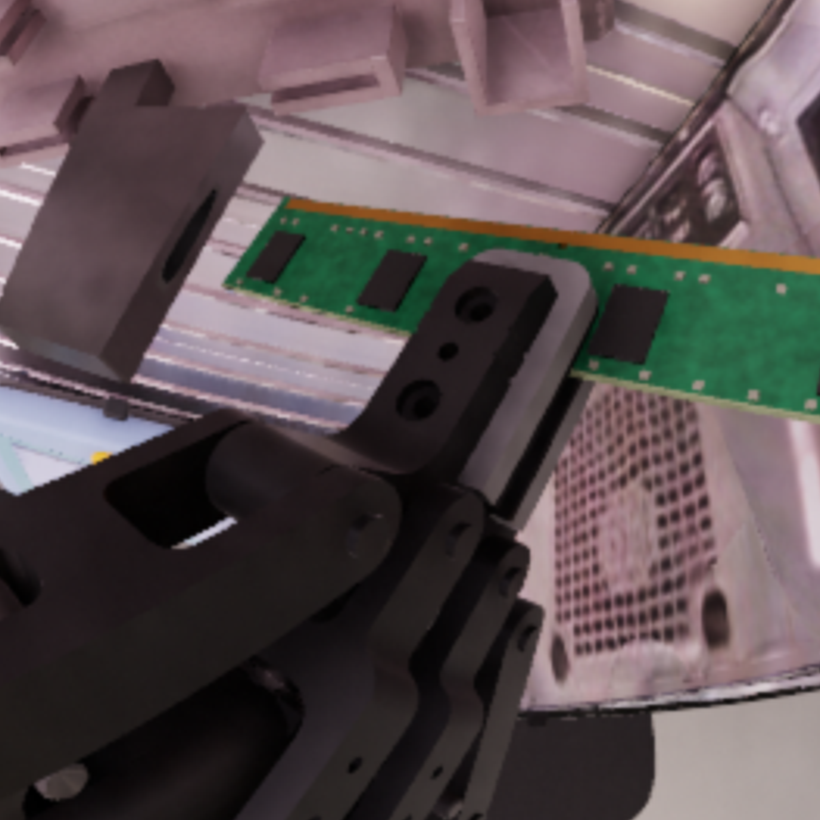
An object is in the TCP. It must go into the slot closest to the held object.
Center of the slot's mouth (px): (190, 234)
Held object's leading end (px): (255, 241)
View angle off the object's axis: 40 deg
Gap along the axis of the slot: 20.9 mm
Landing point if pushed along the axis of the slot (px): (184, 232)
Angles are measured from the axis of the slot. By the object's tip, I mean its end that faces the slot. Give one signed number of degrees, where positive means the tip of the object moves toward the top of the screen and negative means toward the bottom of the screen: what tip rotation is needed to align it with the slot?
-3
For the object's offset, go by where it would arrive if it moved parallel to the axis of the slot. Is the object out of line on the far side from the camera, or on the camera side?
On the camera side, 2.2 mm.
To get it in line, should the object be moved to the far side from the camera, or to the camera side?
To the far side from the camera, 2.2 mm.
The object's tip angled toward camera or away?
away
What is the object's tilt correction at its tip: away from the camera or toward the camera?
The tip needs 15° toward the camera.
